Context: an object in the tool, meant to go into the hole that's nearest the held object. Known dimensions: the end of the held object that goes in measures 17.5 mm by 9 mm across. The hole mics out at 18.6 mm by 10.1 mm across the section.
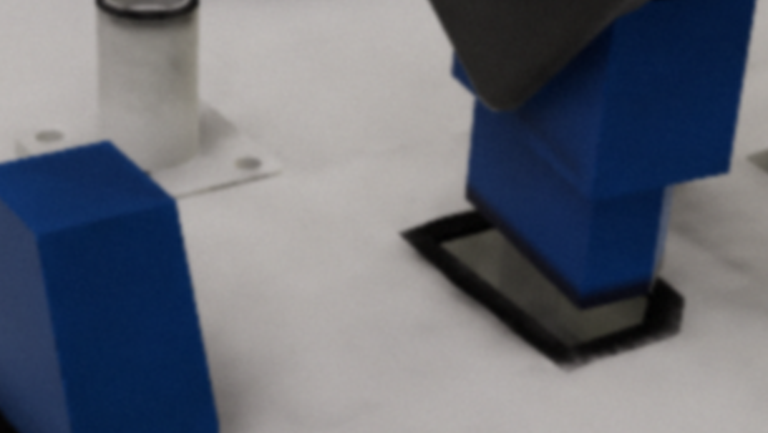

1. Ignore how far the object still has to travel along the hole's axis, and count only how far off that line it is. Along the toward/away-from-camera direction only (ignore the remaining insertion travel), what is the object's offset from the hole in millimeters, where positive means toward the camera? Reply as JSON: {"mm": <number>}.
{"mm": 2}
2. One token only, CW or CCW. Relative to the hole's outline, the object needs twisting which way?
CCW
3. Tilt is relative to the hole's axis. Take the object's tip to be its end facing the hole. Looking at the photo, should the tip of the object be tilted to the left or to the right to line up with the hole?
To the right.
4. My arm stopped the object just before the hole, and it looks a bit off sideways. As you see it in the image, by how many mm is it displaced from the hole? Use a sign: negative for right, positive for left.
-1 mm
